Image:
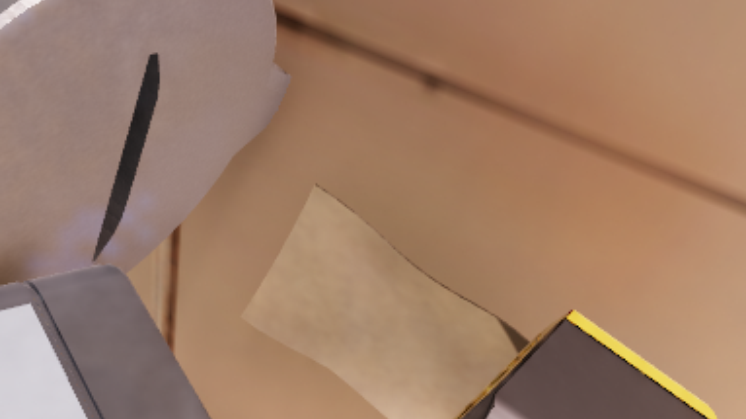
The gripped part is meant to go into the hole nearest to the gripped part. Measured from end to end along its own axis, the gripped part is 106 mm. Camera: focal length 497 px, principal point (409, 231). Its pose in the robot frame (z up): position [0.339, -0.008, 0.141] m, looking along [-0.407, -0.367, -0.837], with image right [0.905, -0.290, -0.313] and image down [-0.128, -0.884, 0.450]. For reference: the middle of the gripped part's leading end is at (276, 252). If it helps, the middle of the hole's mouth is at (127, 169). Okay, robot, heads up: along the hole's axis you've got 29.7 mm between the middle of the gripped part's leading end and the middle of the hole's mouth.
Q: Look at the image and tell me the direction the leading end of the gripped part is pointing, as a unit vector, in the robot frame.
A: [-0.63, 0.78, 0.01]
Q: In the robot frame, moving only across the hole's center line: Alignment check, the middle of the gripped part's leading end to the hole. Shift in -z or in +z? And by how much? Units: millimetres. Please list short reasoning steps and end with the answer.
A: Move down in the image ≈ 5.4 mm, along [-0.55, -0.44, 0.71]
Move away from the camera ≈ -34.0 mm, along [-0.55, -0.45, -0.70]
z: 5.4 × 0.71 + -34.0 × -0.7 = 27.6 mm
=> +z, 27.6 mm
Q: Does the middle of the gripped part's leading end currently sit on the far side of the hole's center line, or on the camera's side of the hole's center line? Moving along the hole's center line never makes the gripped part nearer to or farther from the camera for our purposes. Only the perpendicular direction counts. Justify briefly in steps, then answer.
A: Leading end at (276, 252), hole at (127, 169)
Gap along the axis ≈ 29.7 mm
Pushed straight in, it lands at (190, 188)
Its miss has a component of 57.9 px away from the camera
Scale that way ≈ 1.71 px/mm
Offset = 57.9 / 1.71 = 33.9 mm
=> Far side
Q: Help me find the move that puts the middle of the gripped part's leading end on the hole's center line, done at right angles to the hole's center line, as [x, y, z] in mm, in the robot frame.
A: [15.8, 12.8, 27.7]
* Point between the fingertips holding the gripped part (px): (492, 396)
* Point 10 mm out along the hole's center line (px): (166, 198)
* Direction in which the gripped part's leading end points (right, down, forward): [-0.80, -0.60, -0.04]
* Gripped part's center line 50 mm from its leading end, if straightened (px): (417, 359)
